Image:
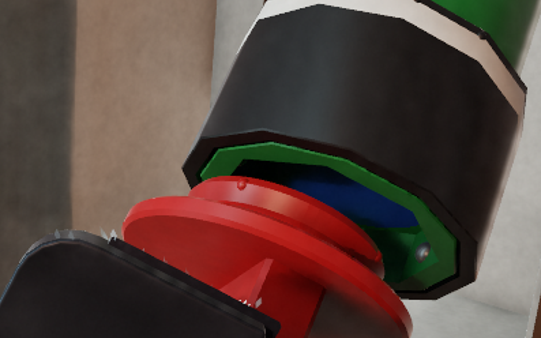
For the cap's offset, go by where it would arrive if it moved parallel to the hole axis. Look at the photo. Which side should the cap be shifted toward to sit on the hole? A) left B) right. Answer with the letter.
B

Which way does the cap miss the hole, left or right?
left

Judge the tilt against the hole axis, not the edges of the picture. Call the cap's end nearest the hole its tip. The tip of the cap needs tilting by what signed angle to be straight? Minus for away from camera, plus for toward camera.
-2°
